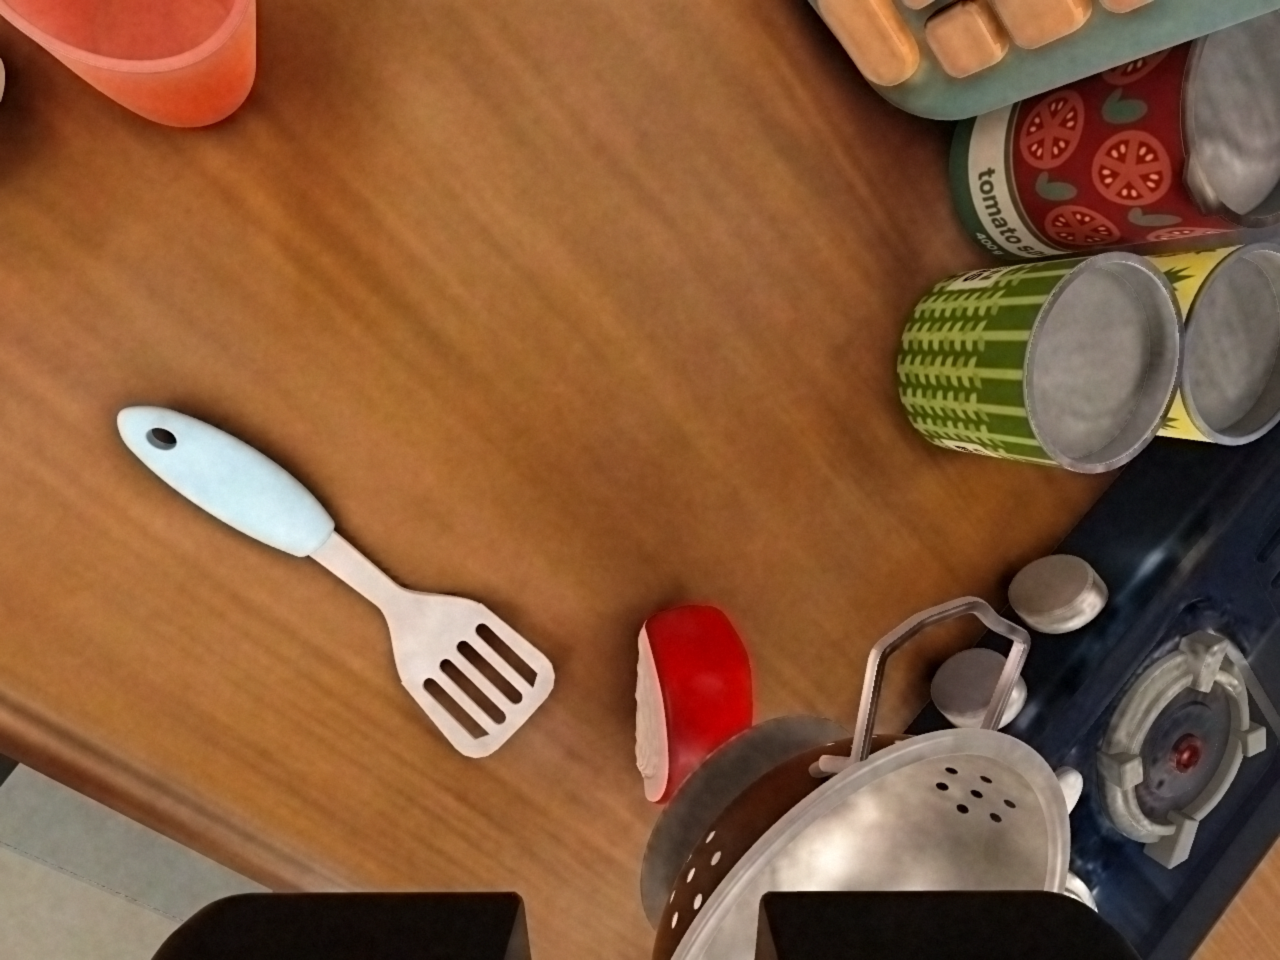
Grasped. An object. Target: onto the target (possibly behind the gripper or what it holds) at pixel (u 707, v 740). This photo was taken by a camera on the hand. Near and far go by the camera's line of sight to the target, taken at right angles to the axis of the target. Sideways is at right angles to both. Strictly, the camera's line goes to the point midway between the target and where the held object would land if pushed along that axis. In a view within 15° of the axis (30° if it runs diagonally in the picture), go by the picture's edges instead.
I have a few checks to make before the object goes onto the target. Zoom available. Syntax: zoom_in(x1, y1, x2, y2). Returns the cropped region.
zoom_in(520, 570, 910, 960)
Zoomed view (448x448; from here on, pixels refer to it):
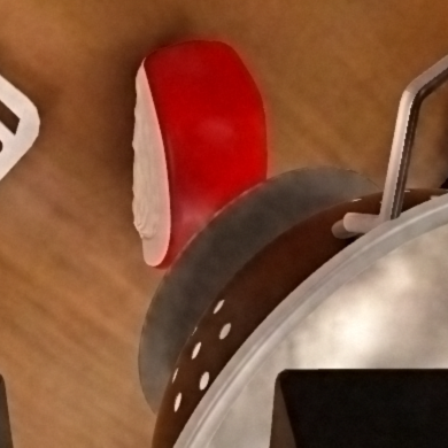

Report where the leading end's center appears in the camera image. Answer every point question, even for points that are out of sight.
x=276, y=303

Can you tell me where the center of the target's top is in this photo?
x=215, y=195

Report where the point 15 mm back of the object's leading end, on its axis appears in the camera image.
x=324, y=360

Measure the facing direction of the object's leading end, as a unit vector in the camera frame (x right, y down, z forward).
[-0.43, -0.26, 0.86]

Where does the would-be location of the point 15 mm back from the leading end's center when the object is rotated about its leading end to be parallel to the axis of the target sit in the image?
x=318, y=355

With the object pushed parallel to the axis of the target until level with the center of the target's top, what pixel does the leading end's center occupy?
x=193, y=202

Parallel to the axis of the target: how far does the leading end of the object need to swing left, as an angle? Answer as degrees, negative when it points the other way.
-1

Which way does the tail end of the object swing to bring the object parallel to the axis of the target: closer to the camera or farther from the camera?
Closer

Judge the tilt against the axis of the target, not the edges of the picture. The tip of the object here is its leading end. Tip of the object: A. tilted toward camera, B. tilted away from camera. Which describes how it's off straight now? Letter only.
A

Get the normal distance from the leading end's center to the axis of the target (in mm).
5.8 mm
